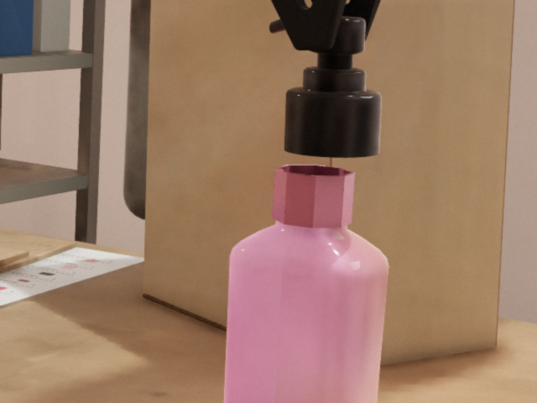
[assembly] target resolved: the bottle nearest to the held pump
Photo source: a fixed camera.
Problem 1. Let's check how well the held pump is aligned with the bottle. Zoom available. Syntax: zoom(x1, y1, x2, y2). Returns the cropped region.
zoom(190, 0, 420, 230)
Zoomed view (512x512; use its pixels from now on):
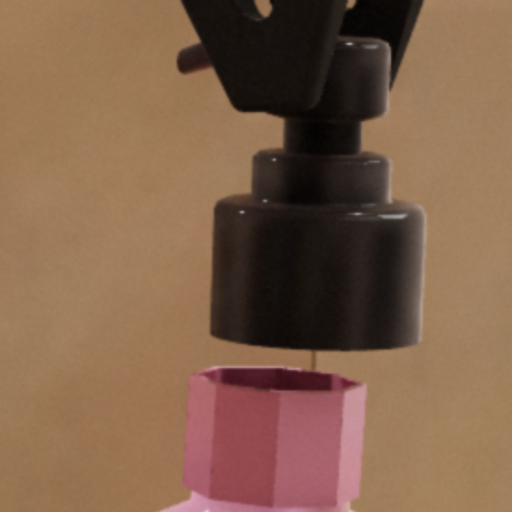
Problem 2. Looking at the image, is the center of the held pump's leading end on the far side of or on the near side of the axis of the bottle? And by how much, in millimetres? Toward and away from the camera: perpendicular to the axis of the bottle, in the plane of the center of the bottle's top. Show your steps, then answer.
Bottom at (315, 336), bottle at (278, 378)
Gap along the axis ≈ 8.0 mm
Pushed straight on, it lands at (312, 383)
Its miss has a component of 2.7 px to the near side
Scale that way ≈ 0.88 px/mm
Offset = 2.7 / 0.88 = 3.1 mm
So: 3.1 mm to the near side
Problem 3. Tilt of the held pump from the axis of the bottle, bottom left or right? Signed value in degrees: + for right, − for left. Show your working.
Bottom at (315, 336)
30 mm back along its center line: (322, 155)
If it were straight, that would be at (326, 155)
The difference has a component of 4.7 px left
At about 6.06 px/mm, that's 4.7 / 6.06 = 0.8 mm
Its top leans asin(0.8 / 30) = 2° that way, so its bottom points right
So: +2
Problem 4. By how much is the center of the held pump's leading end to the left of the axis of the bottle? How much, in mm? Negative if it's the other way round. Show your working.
Bottom at (315, 336), bottle at (278, 378)
Gap along the axis ≈ 8.0 mm
Pushed straight on, it lands at (312, 383)
Its miss has a component of 34.1 px right
Scale that way ≈ 5.97 px/mm
Offset = 34.1 / 5.97 = 5.7 mm
So: -5.7
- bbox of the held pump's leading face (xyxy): [209, 322, 420, 350]
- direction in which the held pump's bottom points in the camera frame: [-0.03, 0.99, 0.17]
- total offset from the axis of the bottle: 6.5 mm
